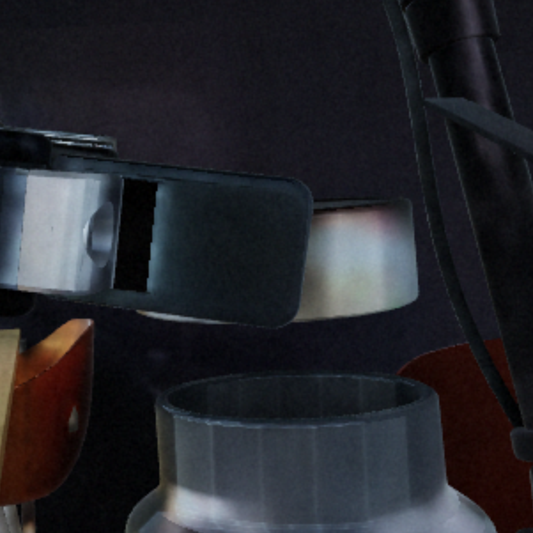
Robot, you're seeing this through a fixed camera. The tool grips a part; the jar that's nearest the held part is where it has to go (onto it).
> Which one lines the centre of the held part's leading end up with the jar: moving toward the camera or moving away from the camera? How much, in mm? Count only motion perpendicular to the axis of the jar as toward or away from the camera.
4 mm toward

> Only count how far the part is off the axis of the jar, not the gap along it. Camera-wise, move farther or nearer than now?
Nearer

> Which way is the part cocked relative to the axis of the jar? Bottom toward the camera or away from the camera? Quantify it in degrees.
5° away

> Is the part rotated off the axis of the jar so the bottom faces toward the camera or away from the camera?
Away

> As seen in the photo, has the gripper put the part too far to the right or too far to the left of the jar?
It has put it too far to the left.
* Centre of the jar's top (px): (289,389)
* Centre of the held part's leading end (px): (270,300)
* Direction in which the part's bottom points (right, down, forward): [0.08, 1.00, -0.01]
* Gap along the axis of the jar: 15 mm
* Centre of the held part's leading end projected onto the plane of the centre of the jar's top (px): (277,385)
